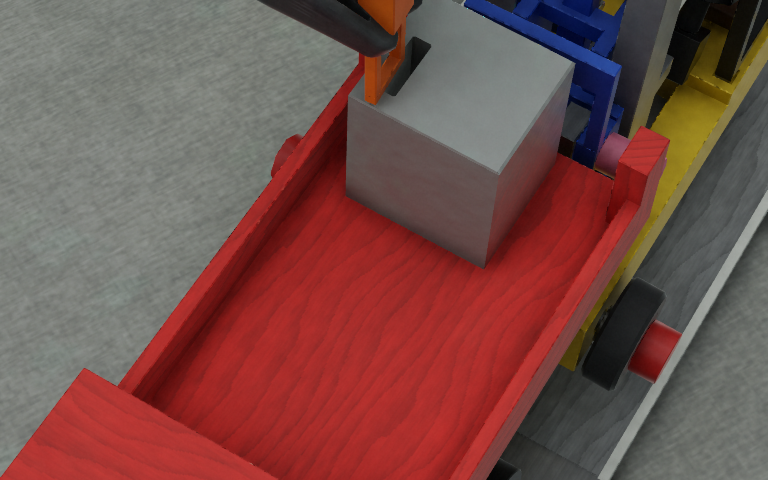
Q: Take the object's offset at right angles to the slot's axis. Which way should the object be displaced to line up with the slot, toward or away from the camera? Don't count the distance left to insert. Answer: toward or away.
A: away
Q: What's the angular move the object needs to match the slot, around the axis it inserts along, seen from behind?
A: 4.2 degrees clockwise
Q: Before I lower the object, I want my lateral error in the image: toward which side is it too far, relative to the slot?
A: The left.
